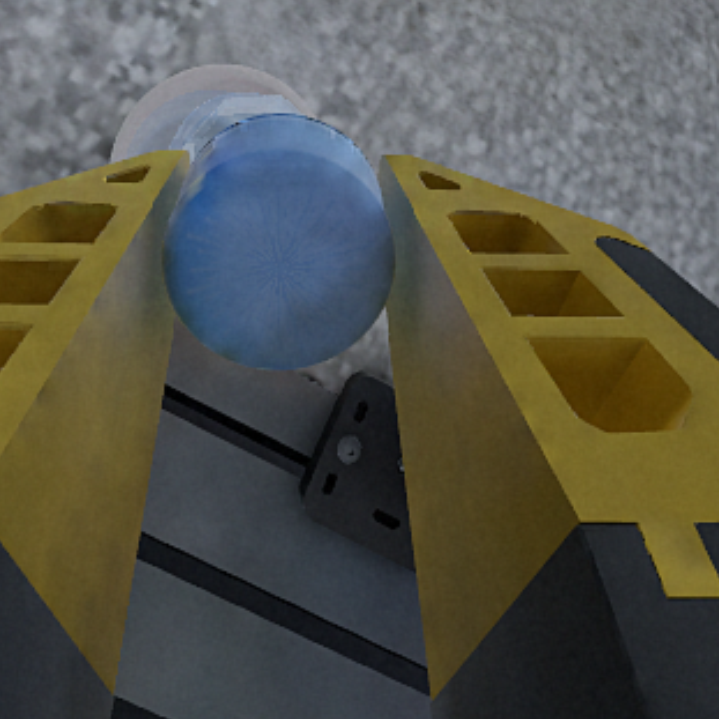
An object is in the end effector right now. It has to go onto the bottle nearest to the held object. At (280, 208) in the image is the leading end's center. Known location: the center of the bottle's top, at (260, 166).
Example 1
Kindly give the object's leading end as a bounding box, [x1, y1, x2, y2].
[181, 111, 379, 299]

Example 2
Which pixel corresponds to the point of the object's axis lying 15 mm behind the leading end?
(279, 253)

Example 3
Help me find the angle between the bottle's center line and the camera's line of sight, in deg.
10°

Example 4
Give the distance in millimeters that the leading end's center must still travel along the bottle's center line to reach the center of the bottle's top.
Hard to tell from nearly end-on: roughly 5 to 16 mm. A side view would help.

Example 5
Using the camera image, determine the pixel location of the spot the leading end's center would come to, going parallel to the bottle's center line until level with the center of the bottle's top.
(271, 206)

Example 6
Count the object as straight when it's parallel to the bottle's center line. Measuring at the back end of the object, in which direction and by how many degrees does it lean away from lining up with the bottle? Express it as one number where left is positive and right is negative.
+12°

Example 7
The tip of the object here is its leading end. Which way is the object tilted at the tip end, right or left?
Right

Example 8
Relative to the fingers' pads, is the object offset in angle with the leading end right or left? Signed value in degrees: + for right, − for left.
0

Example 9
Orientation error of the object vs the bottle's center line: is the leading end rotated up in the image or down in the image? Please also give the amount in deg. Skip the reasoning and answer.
up, 21°

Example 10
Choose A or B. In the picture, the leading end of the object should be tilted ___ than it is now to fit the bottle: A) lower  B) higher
A

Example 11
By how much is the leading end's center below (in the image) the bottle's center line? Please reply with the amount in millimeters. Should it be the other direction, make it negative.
6.8

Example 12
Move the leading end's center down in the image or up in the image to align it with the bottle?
up
